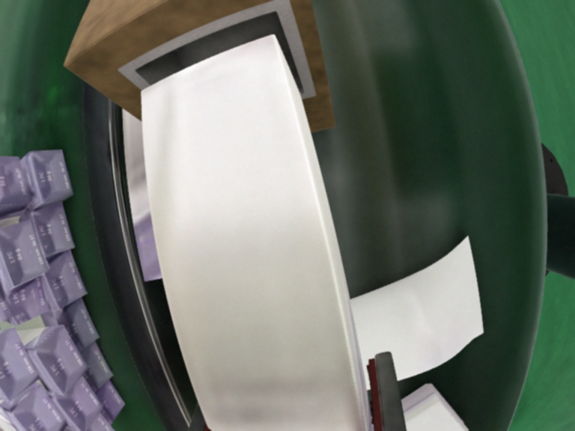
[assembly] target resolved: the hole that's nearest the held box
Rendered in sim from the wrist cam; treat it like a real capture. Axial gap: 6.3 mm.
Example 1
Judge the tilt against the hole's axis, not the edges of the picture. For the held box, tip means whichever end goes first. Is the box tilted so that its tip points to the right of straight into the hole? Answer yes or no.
no
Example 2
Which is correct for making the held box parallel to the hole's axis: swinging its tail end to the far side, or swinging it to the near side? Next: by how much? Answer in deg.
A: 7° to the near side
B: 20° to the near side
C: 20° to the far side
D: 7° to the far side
A
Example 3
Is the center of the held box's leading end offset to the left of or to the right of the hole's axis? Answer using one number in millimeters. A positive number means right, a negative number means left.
0
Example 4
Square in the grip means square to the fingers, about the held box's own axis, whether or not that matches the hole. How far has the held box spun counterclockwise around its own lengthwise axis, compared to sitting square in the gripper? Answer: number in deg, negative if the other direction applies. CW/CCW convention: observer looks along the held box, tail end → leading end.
-2
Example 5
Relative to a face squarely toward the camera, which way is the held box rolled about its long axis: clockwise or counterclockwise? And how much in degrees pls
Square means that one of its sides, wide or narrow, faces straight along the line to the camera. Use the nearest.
19° counterclockwise
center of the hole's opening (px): (227, 79)
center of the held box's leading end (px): (228, 90)
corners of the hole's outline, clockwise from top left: (134, 70), (276, 10), (304, 93), (197, 126)
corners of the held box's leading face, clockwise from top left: (140, 91), (274, 33), (300, 95), (200, 129)
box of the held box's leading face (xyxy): [140, 33, 300, 129]
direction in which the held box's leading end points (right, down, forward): [-0.22, -0.97, 0.10]
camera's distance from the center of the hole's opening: 11.8 cm
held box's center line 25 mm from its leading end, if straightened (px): (234, 146)
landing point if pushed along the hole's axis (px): (227, 78)
